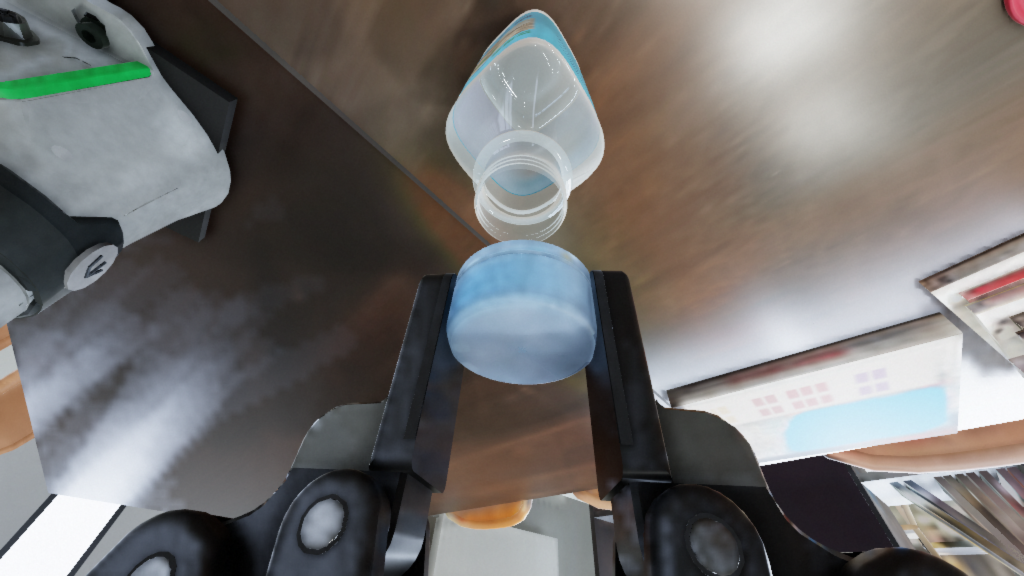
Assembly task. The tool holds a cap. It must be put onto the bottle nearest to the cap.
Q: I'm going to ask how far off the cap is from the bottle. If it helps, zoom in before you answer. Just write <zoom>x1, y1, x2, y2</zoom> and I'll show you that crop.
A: <zoom>370, 80, 690, 400</zoom>
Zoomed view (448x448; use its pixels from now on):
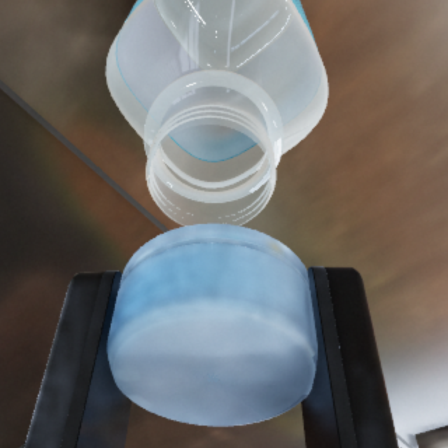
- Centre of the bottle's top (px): (210, 181)
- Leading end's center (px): (215, 296)
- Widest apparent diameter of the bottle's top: 130 px
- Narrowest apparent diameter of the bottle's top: 113 px
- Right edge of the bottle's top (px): (275, 185)
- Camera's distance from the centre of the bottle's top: 9.7 cm
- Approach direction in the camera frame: [0.06, -0.71, 0.70]
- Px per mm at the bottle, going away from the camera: 4.2
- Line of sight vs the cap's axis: 47.1°
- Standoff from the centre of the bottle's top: 30.3 mm
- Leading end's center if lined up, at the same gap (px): (202, 284)
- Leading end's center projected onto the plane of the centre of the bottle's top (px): (220, 193)
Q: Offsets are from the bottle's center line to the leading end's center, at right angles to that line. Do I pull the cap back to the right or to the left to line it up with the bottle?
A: left
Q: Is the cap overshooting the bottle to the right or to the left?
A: right
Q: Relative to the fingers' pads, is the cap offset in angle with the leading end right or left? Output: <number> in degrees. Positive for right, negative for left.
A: 0.7
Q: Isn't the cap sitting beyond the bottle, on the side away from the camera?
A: Yes
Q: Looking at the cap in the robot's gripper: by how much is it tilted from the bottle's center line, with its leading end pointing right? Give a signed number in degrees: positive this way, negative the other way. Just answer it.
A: 0.2
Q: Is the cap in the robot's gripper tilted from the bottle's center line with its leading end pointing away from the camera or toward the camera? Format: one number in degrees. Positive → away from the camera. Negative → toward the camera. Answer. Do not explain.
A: -1.0
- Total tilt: 1.1°
